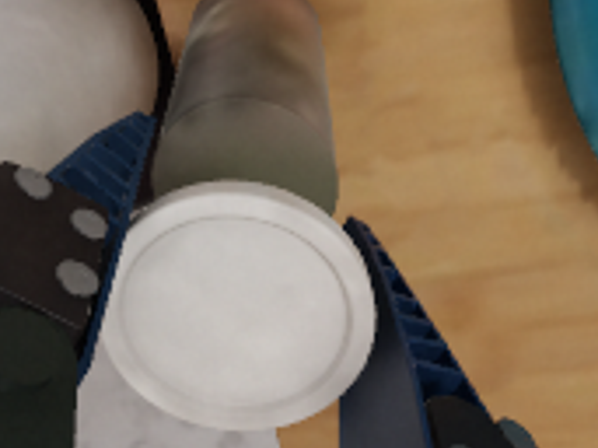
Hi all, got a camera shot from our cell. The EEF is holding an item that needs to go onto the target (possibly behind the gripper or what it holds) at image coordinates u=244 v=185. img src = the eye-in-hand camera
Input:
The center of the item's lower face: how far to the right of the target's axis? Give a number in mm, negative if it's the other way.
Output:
+0.2
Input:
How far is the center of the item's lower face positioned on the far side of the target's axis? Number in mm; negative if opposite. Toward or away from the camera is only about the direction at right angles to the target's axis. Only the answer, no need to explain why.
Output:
-3.6
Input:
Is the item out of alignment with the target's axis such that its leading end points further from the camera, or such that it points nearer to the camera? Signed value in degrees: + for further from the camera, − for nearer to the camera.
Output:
0
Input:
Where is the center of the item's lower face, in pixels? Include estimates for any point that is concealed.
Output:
(235, 295)
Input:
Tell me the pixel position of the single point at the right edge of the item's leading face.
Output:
(370, 312)
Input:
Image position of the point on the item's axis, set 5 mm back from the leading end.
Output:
(233, 320)
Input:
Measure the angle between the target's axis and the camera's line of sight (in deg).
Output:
34
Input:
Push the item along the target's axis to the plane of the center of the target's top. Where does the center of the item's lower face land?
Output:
(246, 169)
